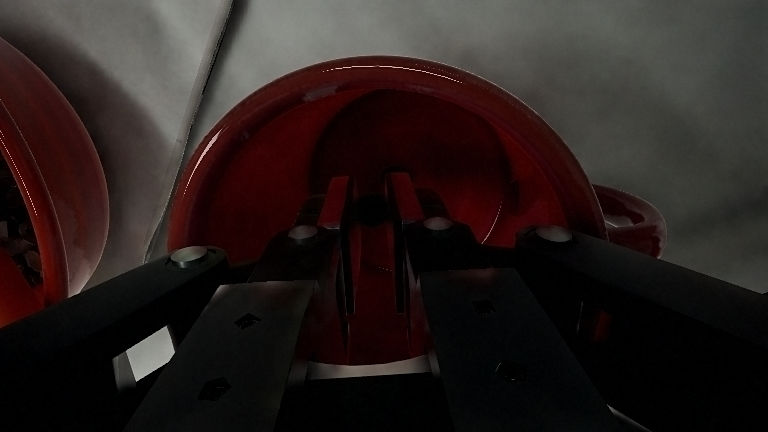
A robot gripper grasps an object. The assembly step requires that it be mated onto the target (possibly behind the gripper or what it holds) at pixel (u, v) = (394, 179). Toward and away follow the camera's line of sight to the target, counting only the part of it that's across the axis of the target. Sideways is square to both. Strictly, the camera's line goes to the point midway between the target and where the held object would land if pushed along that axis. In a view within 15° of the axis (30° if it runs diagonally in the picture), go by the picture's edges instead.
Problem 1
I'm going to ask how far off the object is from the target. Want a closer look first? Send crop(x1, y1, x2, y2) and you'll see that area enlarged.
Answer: crop(320, 140, 420, 240)
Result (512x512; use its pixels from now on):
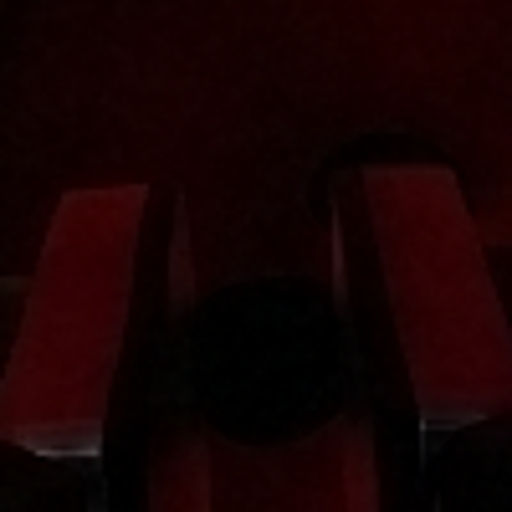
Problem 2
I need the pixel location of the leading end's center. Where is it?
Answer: [274, 349]
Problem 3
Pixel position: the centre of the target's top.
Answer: [382, 203]
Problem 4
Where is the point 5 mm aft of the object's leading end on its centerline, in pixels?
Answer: [267, 364]
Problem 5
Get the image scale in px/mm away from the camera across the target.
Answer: 13.4
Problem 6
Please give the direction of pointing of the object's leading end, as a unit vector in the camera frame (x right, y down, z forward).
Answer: [0.05, -0.18, 0.98]
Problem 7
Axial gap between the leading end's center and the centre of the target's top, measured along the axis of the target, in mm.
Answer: 34.4 mm
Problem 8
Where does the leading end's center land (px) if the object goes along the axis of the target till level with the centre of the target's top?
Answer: [351, 193]
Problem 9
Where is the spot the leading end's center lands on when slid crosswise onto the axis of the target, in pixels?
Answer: [313, 362]
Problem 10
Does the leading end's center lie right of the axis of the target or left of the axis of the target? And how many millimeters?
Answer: Left, 2.3 mm
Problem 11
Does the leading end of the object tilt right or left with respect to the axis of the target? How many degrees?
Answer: Left, 0.9 deg
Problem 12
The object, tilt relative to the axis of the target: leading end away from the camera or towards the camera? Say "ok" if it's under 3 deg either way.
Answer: Away
